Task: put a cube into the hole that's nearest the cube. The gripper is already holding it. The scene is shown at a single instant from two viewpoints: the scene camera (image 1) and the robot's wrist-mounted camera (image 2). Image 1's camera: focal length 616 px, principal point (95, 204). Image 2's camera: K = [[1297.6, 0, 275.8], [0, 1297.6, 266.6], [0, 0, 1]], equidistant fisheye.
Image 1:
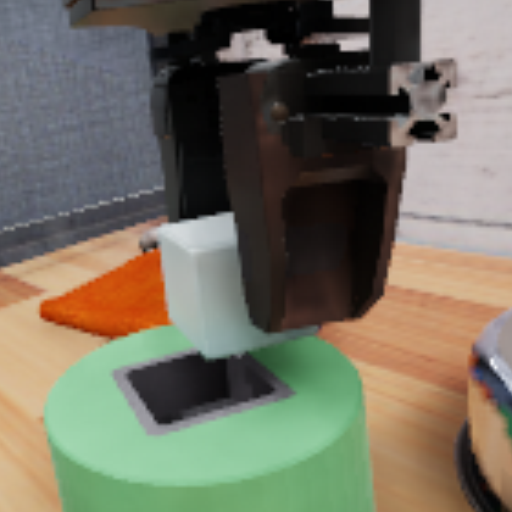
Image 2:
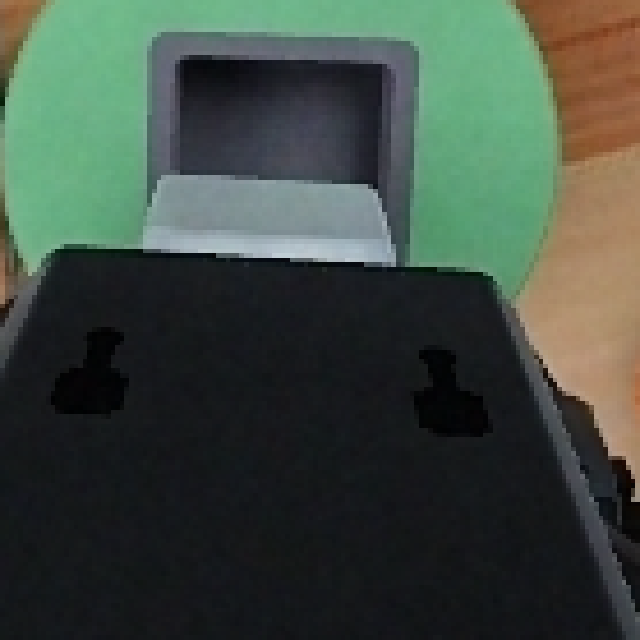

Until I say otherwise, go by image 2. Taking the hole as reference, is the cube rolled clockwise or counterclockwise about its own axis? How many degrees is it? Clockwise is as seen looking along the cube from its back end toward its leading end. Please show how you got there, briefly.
Across its leading end, its midline runs from (153, 274) to (369, 287)
Matched to the hole, that would run from (153, 277) to (369, 284)
So it's rolled about 2° clockwise
Answer: Clockwise, 2°
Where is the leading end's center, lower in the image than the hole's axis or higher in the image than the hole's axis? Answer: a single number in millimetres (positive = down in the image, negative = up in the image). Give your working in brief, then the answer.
Leading end at (261, 281), hole at (280, 167)
Gap along the axis ≈ 10.6 mm
Pushed straight in, it lands at (261, 255)
Its miss has a component of 87.9 px down in the image
Scale that way ≈ 7.96 px/mm
Offset = 87.9 / 7.96 = 11.0 mm
Answer: 11.0
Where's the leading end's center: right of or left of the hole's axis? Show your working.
Leading end at (261, 281), hole at (280, 167)
Gap along the axis ≈ 10.6 mm
Pushed straight in, it lands at (261, 255)
Its miss has a component of 18.8 px left
Scale that way ≈ 8.22 px/mm
Offset = 18.8 / 8.22 = 2.3 mm
Answer: Left
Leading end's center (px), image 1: (238, 328)
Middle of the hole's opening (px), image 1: (195, 381)
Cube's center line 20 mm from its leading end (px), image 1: (228, 240)
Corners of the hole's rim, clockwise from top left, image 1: (123, 372), (224, 344), (278, 392), (158, 427)
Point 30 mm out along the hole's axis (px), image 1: (175, 253)
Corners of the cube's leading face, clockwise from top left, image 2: (157, 169), (378, 183), (360, 386), (150, 374)
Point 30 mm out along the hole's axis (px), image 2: (283, 233)
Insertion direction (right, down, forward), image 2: [-0.01, -0.29, 0.96]
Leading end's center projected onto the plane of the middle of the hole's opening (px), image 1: (244, 372)
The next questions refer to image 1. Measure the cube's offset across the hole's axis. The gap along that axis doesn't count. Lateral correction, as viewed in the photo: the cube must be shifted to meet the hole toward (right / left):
Left
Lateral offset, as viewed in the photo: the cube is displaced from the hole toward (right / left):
Right
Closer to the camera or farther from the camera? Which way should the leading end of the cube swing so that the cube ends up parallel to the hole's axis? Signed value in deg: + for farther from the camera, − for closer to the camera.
0
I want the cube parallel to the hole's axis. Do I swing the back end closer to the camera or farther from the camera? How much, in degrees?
0°
